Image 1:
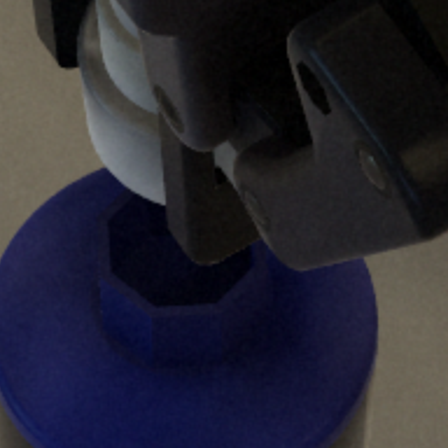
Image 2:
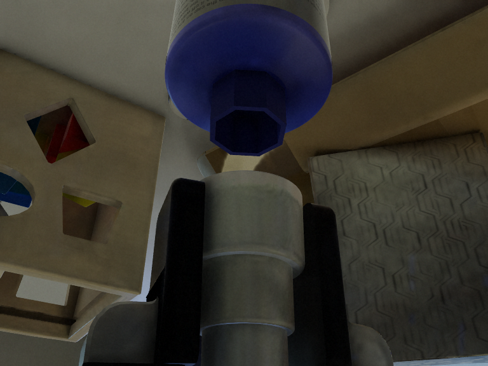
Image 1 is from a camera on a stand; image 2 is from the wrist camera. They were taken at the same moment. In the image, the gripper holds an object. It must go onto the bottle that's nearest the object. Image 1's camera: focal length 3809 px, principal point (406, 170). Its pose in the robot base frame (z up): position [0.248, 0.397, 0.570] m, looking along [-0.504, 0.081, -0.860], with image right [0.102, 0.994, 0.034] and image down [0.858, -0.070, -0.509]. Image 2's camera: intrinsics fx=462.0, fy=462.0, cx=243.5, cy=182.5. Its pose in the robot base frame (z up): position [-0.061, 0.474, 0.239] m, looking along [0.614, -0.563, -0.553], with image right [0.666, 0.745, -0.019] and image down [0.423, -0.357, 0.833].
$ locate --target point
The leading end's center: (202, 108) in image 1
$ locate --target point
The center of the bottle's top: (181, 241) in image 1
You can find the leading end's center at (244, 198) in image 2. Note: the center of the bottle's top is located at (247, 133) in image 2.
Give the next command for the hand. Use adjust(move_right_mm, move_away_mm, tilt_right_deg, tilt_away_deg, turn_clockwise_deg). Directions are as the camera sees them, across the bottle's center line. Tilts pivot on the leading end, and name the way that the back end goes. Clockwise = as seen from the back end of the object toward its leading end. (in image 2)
adjust(0.3, 5.1, -1, -4, 0)
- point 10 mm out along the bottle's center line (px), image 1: (180, 201)
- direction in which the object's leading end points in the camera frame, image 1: [0.00, 0.45, 0.89]
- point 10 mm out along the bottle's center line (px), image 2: (246, 162)
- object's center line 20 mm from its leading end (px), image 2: (243, 280)
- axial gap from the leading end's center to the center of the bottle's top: 24.7 mm
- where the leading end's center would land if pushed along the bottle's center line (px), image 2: (246, 120)
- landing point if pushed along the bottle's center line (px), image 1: (204, 212)
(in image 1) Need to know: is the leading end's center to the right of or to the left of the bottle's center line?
right
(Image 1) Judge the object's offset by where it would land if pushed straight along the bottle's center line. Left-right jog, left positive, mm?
3.0 mm
